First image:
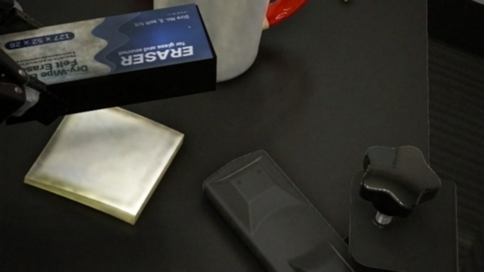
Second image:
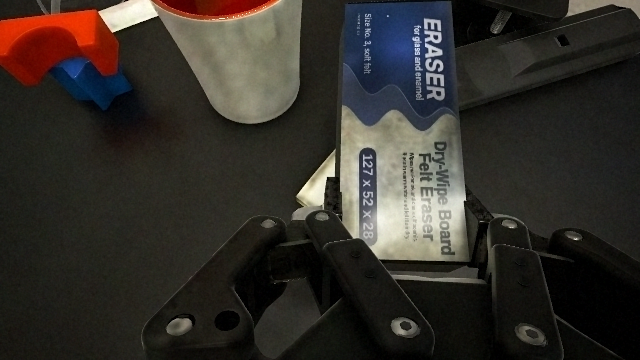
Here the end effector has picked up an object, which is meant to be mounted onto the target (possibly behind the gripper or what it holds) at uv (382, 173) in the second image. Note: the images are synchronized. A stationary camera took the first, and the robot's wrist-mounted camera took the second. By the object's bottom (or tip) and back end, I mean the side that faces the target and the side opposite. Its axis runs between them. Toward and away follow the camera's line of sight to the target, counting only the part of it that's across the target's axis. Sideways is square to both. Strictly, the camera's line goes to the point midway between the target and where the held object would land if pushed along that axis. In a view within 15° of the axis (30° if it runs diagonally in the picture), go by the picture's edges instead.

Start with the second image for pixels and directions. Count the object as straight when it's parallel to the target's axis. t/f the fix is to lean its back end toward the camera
false
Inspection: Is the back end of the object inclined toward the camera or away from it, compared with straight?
The back end is inclined 7° toward the camera.
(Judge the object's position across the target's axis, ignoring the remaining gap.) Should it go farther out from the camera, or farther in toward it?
Farther out from the camera, 14.6 mm.
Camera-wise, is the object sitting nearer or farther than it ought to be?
nearer
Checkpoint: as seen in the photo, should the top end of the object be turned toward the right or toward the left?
right
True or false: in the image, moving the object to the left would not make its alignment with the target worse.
False
